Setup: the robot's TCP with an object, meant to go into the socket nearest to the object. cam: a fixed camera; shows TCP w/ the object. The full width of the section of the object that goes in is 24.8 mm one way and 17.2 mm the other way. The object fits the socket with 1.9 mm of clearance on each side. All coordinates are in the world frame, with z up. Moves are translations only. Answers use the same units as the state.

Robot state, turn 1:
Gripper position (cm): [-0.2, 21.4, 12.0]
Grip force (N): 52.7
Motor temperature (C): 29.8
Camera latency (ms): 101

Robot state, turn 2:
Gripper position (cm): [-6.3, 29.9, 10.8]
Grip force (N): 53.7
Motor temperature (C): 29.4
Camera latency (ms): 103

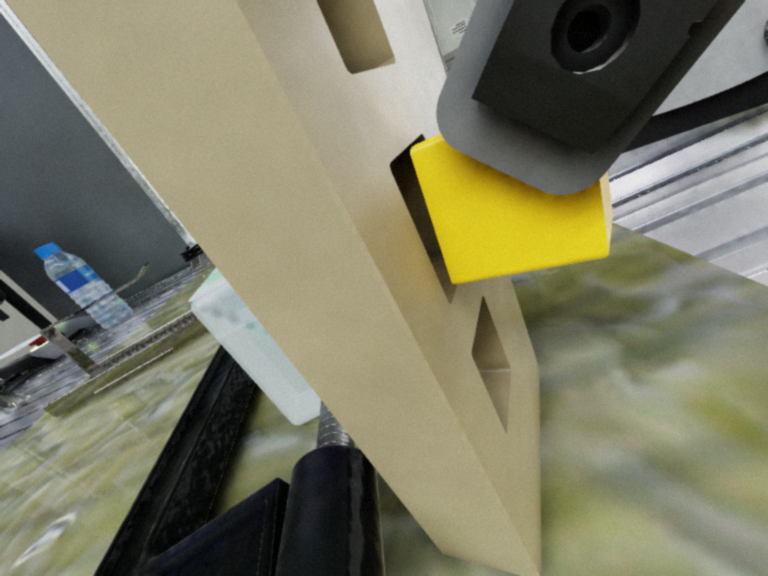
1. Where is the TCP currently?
[-6.3, 29.9, 10.8]
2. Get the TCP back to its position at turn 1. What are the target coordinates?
[-0.2, 21.4, 12.0]
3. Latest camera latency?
103 ms
